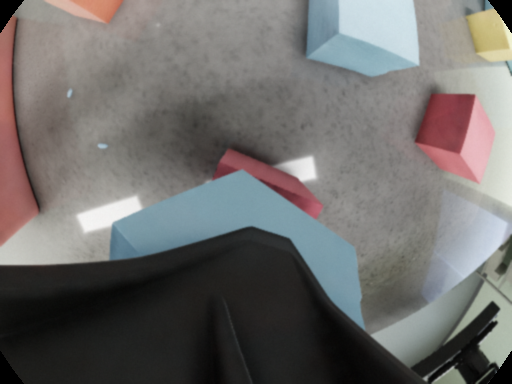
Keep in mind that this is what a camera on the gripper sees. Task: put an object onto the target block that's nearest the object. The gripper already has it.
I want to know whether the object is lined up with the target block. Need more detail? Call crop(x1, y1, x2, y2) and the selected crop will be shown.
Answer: crop(160, 144, 400, 384)
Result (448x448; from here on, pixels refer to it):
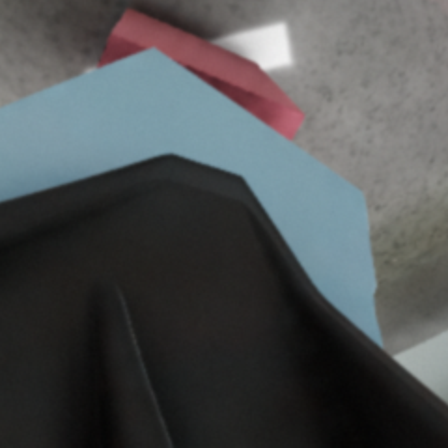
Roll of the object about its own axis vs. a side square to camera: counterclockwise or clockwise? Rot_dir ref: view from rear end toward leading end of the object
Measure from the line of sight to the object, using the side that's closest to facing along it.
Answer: Clockwise
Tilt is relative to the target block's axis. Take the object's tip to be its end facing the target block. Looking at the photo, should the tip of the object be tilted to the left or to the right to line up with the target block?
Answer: To the left.
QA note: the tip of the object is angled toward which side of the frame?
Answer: Right
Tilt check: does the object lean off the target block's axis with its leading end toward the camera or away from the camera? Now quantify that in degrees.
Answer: 7° away
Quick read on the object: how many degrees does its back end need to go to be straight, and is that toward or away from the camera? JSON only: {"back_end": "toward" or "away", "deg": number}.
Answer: {"back_end": "away", "deg": 7}
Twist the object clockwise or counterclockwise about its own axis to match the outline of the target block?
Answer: Counterclockwise
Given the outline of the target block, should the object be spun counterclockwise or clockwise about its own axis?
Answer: Counterclockwise
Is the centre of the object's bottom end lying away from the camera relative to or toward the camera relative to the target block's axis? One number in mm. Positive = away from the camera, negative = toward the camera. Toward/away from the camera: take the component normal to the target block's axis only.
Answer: 3
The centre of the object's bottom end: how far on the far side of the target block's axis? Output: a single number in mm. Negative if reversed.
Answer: 3
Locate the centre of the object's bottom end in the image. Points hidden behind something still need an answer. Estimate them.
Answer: (191, 210)
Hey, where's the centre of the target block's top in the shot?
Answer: (169, 166)
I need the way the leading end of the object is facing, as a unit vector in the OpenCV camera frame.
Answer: [0.34, -0.23, 0.91]
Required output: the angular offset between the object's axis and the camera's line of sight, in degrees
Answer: 36
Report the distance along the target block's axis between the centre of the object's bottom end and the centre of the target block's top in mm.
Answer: 18 mm
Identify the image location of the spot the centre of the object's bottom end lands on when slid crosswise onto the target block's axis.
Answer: (172, 203)
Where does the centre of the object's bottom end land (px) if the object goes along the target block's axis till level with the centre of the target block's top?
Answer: (186, 173)
